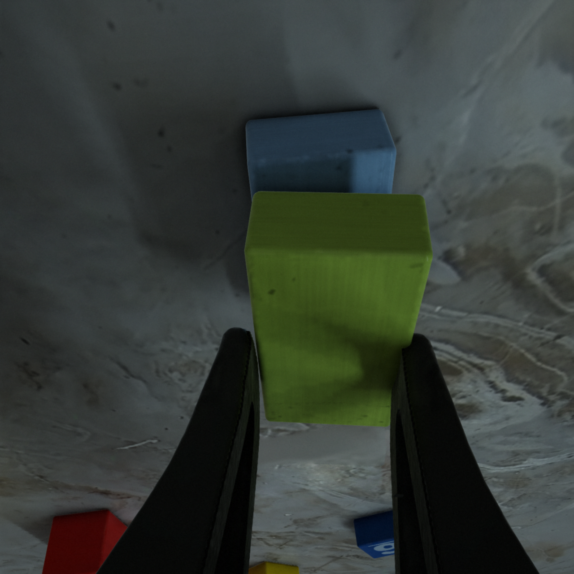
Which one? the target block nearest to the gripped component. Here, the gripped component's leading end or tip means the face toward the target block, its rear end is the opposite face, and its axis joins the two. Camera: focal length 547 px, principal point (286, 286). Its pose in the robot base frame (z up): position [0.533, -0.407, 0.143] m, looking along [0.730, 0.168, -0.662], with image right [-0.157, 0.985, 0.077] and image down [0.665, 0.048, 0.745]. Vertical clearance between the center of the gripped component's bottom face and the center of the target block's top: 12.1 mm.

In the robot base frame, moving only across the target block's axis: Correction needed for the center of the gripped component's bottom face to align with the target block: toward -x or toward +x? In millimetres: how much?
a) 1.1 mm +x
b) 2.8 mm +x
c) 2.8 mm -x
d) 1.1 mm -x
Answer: b
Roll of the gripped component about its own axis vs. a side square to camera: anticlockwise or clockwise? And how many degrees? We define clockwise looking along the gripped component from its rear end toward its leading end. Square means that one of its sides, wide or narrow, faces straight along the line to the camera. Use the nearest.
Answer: 1° clockwise
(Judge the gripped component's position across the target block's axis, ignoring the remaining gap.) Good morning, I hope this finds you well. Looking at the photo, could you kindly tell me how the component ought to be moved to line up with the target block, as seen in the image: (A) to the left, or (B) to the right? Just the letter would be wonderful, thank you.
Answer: A
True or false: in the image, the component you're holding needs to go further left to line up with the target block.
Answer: True
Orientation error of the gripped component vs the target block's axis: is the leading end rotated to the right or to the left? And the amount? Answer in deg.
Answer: 8° right
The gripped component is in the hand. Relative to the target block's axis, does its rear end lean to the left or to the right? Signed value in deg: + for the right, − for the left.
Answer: -8
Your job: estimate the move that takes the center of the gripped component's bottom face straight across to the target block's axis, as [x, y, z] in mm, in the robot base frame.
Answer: [2.8, 0.0, 0.0]
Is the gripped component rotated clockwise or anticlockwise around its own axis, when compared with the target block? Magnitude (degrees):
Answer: 1° clockwise
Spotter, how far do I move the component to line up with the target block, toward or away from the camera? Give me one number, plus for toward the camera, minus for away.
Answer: -2.6 mm
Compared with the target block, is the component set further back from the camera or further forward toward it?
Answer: Further forward
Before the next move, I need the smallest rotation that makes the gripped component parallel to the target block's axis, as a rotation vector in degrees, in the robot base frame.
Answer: [-8, -3, 0]
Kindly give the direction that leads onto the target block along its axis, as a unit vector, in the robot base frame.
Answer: [0.00, 0.00, -1.00]
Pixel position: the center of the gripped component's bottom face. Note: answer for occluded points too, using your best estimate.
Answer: (332, 297)
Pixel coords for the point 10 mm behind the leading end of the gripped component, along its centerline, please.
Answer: (331, 336)
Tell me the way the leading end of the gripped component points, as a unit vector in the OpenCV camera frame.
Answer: [0.06, -0.76, 0.64]
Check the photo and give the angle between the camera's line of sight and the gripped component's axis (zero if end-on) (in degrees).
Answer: 51
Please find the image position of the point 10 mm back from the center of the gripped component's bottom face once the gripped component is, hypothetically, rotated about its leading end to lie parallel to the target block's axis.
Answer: (339, 335)
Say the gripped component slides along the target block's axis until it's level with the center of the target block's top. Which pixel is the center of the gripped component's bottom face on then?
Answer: (325, 256)
